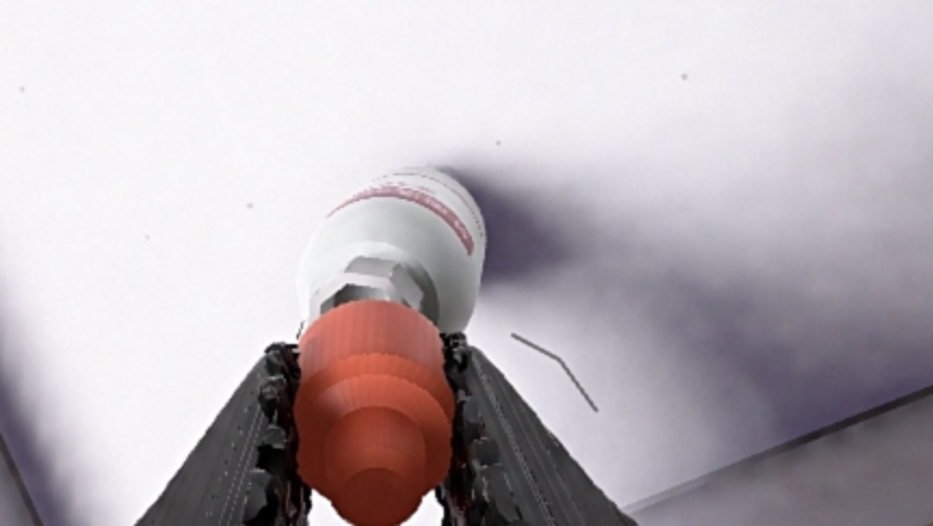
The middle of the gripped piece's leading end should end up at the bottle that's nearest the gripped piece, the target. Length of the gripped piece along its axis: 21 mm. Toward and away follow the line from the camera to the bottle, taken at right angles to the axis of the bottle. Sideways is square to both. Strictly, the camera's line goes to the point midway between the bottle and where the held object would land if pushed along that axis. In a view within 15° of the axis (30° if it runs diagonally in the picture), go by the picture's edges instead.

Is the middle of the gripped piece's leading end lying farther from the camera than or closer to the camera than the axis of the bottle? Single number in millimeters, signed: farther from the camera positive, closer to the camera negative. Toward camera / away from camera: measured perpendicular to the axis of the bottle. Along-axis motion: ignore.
1.0
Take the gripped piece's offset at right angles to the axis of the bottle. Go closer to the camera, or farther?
Closer.
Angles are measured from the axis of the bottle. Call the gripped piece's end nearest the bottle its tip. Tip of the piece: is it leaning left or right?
Left.
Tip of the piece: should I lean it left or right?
Right.
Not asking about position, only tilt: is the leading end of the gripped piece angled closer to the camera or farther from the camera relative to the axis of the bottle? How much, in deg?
4 degrees closer
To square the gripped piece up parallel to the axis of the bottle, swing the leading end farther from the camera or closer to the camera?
farther
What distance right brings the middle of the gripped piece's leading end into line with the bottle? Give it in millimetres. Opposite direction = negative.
-3.5
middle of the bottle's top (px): (360, 328)
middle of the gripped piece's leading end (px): (371, 375)
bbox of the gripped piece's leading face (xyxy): [288, 297, 455, 449]
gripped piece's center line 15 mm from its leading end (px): (375, 457)
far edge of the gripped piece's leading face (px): (337, 442)
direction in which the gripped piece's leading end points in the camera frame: [-0.02, -0.22, 0.98]
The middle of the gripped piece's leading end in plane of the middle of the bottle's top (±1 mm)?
no
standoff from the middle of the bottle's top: 8.8 mm
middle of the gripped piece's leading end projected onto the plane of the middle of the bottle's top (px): (382, 348)
